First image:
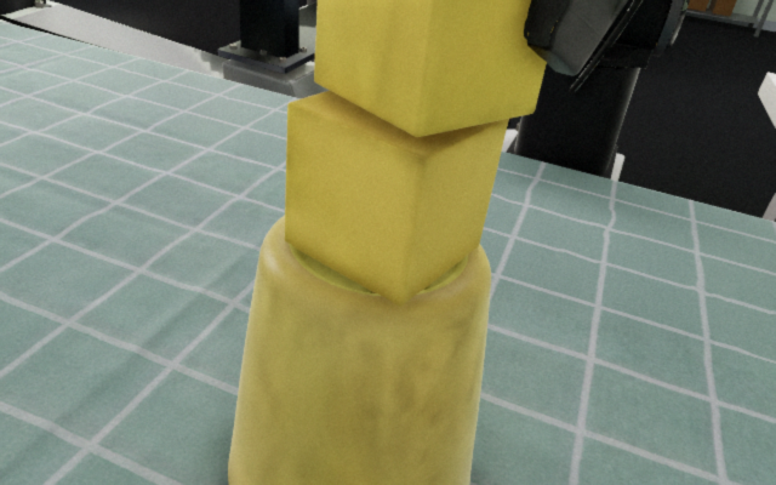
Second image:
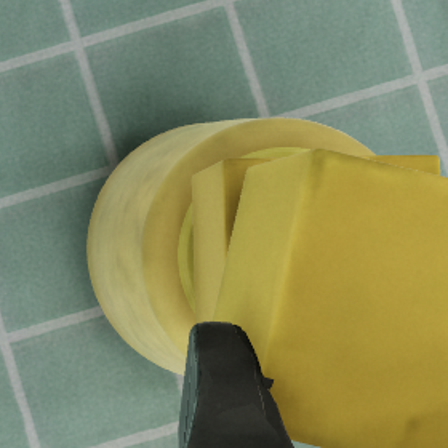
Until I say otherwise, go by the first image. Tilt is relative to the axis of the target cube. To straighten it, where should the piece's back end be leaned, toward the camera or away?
It should be leaned toward the camera.
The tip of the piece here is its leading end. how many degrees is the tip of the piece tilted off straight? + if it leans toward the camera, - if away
+2°
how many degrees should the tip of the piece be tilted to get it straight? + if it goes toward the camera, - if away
-2°
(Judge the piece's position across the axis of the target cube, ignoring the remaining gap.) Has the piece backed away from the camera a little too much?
Yes
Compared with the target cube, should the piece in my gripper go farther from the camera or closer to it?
It should go closer to the camera.
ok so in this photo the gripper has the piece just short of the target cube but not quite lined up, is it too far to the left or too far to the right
too far to the right
